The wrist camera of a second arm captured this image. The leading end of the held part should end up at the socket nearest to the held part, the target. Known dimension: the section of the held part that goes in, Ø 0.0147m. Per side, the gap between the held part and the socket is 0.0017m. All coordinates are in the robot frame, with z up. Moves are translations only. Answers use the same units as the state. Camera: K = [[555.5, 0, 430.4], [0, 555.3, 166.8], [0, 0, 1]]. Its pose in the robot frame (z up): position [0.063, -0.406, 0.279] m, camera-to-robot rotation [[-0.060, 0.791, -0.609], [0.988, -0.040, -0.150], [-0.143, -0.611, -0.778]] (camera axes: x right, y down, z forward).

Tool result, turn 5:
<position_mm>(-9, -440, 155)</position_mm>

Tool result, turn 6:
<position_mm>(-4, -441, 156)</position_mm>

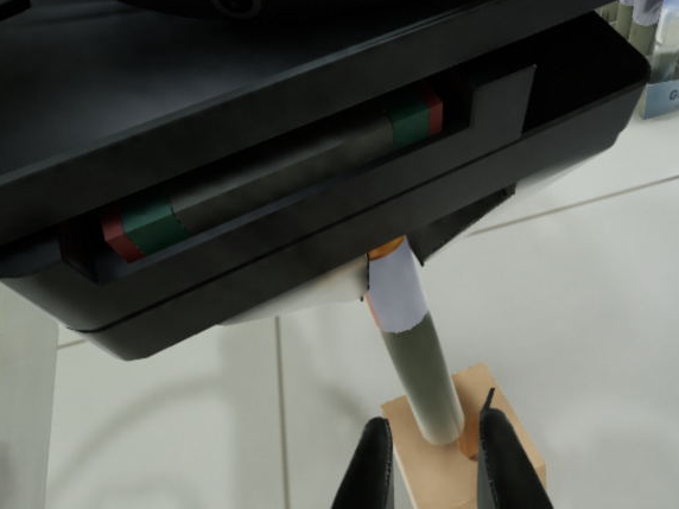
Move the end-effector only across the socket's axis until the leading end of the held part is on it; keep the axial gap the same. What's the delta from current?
(-5, 12, -2)
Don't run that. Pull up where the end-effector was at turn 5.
(-9, -440, 155)
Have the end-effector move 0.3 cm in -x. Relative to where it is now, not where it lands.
(-3, 0, 0)
